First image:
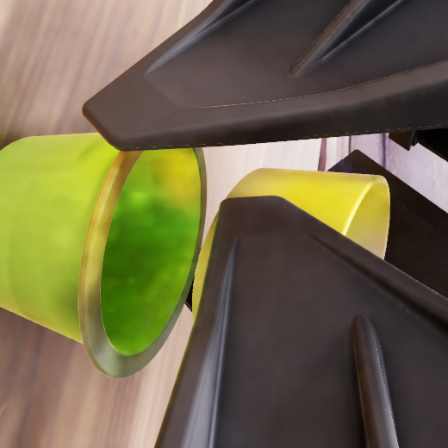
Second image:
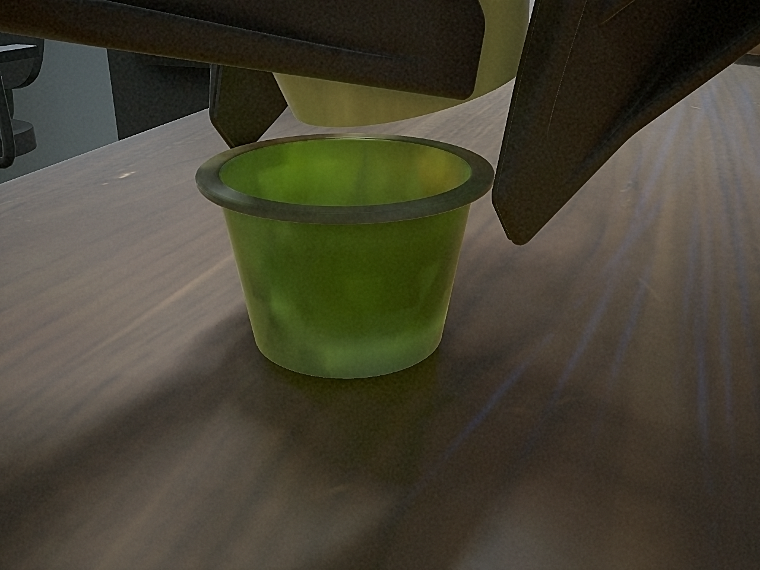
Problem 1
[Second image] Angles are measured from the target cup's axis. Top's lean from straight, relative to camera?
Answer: 5° toward the camera.

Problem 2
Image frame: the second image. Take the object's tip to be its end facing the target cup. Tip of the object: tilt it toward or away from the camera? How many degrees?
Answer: Toward, 5°

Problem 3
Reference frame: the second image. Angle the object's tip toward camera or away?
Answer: toward

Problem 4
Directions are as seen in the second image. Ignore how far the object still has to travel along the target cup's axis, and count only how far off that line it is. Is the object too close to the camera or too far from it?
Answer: Too close

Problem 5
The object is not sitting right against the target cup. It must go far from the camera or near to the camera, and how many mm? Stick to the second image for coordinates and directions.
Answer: Far from the camera, by 4.2 mm.

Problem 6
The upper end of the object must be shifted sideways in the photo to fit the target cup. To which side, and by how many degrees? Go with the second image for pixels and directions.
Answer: Right, 13°

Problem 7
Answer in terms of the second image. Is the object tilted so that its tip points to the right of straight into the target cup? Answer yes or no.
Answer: yes

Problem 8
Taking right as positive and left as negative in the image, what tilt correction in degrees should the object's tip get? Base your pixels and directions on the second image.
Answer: -13°

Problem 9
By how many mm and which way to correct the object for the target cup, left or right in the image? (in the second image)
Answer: 11.4 mm left
